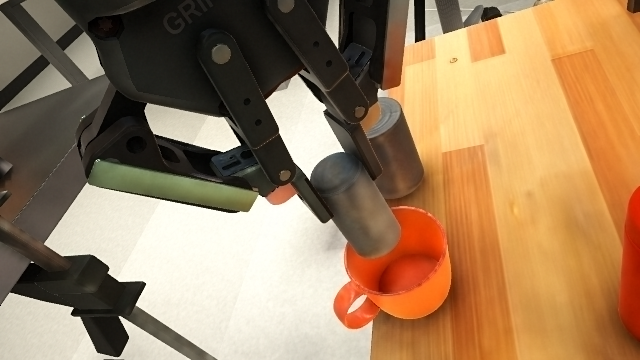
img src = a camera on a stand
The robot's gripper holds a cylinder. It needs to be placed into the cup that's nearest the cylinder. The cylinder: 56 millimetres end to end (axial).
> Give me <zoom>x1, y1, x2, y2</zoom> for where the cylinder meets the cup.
<zoom>280, 120, 520, 360</zoom>
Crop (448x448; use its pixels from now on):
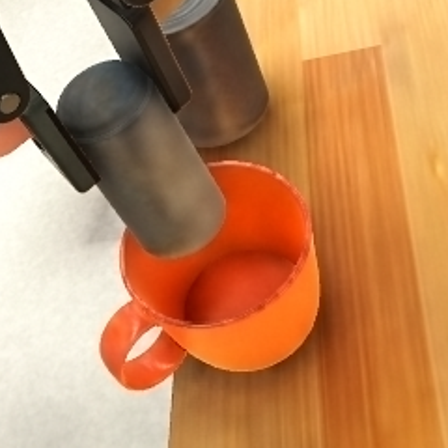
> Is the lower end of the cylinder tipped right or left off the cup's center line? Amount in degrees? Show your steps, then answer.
Lower end at [181, 219]
50 mm back along its center line: [105, 105]
If it were straight, that would be at [117, 104]
The difference has a component of 11.5 px left
At about 3.96 px/mm, that's 11.5 / 3.96 = 2.9 mm
Its top leans asin(2.9 / 50) = 3° that way, so its lower end points right
Answer: right, 3°
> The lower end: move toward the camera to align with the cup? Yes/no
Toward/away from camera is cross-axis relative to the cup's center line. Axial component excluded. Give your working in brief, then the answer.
Lower end at [181, 219], cup at [210, 237]
Gap along the axis ≈ 9.3 mm
Pushed straight in, it lands at [191, 237]
Its miss has a component of 9.6 px away from the camera
Scale that way ≈ 2.69 px/mm
Offset = 9.6 / 2.69 = 3.6 mm
Answer: yes
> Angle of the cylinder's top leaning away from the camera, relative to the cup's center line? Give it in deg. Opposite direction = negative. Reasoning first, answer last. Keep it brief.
If it were straight, the cylinder would be seen about 40° from end-on
It's seen about 43° from end-on
Its top leans 43 - 40 = 3° away from the camera, so its lower end points toward the camera
Answer: 3
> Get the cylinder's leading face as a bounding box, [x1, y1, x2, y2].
[137, 180, 227, 260]
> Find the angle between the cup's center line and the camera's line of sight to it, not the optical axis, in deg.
38°
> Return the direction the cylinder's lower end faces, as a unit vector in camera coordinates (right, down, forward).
[0.46, 0.66, 0.60]
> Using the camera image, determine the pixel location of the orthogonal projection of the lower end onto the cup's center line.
[200, 219]
